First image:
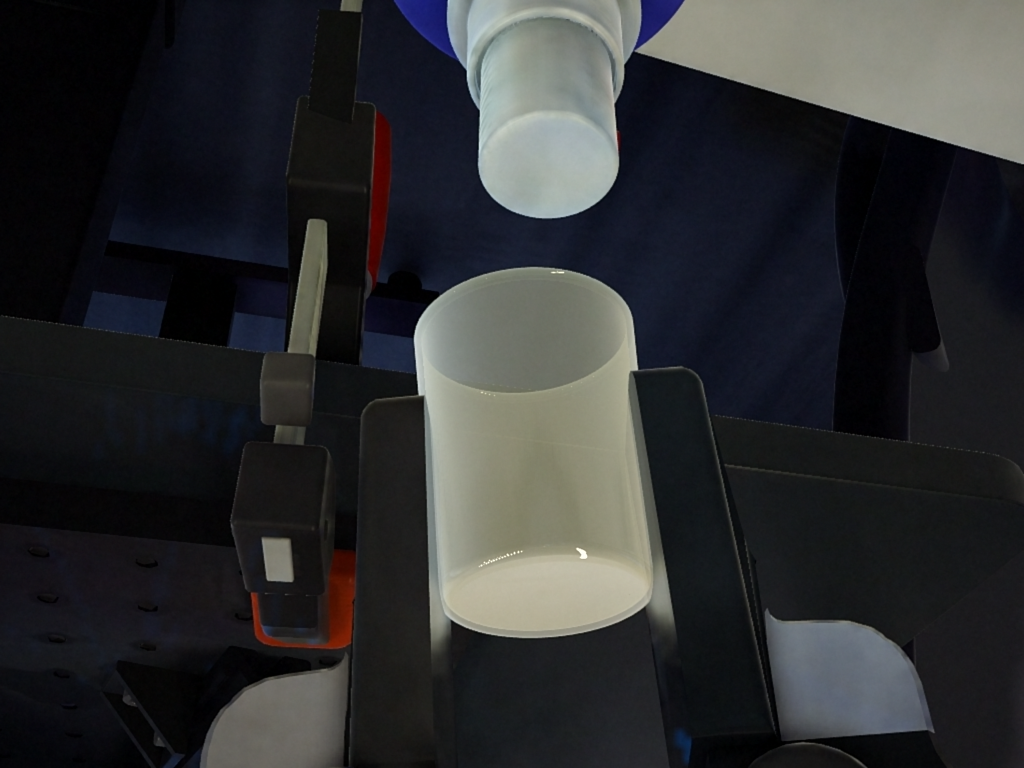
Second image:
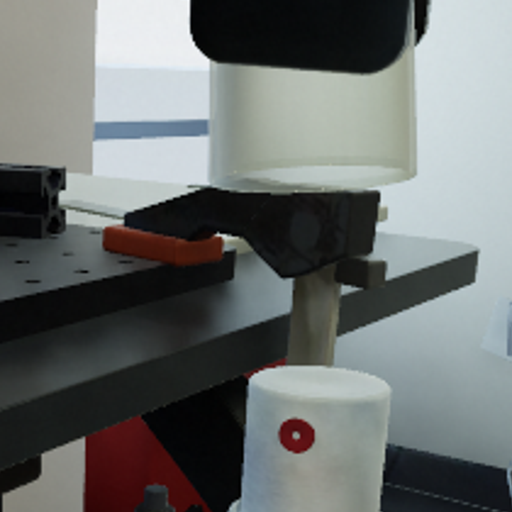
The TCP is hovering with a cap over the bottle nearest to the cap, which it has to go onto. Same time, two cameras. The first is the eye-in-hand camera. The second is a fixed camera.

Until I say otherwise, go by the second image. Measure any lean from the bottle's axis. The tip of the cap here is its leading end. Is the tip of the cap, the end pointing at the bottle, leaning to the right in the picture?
Yes
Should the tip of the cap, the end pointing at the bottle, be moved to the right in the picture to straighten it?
No
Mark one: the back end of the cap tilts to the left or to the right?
left
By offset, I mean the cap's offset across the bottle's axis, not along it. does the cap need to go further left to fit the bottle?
no
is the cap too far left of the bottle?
yes
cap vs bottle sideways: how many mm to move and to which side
3.1 mm, right
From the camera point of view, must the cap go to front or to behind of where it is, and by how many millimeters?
To front, 4.1 mm
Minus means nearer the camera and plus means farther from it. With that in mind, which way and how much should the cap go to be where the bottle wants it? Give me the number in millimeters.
-4.1 mm
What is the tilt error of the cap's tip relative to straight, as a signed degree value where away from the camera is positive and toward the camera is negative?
+2.5°
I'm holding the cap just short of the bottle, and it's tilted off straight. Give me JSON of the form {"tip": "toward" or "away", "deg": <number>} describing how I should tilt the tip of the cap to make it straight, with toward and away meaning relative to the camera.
{"tip": "toward", "deg": 2.5}
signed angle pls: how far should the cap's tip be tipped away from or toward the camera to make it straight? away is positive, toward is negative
-2.5°
